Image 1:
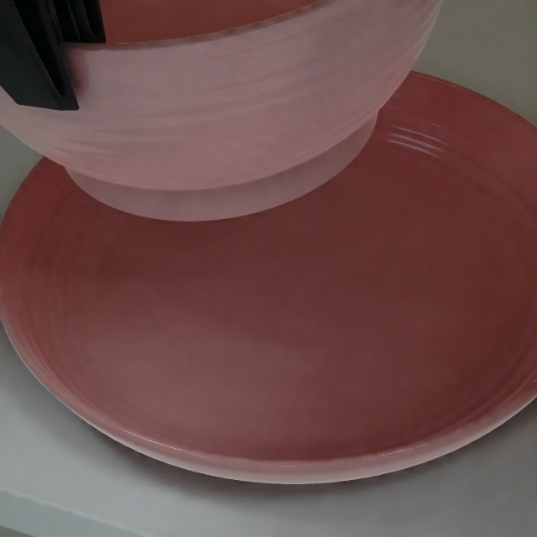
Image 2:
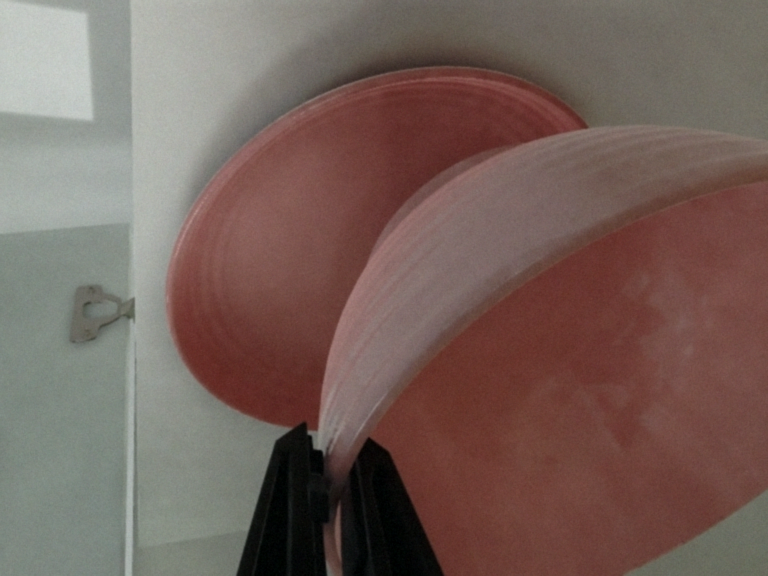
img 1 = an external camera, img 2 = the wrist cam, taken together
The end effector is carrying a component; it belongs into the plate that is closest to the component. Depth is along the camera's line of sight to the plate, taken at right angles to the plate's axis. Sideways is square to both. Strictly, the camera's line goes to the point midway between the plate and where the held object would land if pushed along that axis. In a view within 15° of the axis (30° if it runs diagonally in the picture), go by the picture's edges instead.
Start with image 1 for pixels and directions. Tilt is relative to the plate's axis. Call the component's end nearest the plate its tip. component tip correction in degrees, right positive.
-4.9

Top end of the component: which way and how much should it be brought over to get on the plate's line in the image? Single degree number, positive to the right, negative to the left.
4.9°

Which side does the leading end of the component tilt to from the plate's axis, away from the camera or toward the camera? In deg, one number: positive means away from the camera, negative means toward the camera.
-0.7

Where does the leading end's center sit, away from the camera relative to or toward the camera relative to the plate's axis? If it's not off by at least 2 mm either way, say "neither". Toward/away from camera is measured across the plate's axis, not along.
away

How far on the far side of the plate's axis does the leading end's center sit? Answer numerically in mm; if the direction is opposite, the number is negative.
26

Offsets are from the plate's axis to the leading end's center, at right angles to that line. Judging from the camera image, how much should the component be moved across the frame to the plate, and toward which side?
21 mm toward the right

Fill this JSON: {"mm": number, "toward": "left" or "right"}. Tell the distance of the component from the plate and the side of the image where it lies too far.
{"mm": 21, "toward": "left"}

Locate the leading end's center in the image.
[217, 118]

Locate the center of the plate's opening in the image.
[298, 235]

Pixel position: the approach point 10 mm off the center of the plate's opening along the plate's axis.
[297, 207]

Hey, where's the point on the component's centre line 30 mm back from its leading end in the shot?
[202, 30]

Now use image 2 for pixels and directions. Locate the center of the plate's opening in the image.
[407, 294]

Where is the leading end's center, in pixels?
[494, 272]

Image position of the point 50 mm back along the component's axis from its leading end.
[576, 381]

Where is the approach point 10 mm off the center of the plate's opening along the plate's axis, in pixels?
[416, 313]

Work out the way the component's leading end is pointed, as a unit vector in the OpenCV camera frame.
[-0.29, -0.60, 0.75]

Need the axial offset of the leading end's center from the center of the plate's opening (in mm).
23 mm

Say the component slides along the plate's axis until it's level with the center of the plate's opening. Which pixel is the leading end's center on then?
[467, 232]

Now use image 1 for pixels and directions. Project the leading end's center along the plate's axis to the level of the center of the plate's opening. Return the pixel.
[222, 181]

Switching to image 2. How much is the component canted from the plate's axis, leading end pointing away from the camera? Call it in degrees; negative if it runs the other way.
4.5

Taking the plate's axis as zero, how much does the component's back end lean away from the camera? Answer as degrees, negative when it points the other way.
-4.5
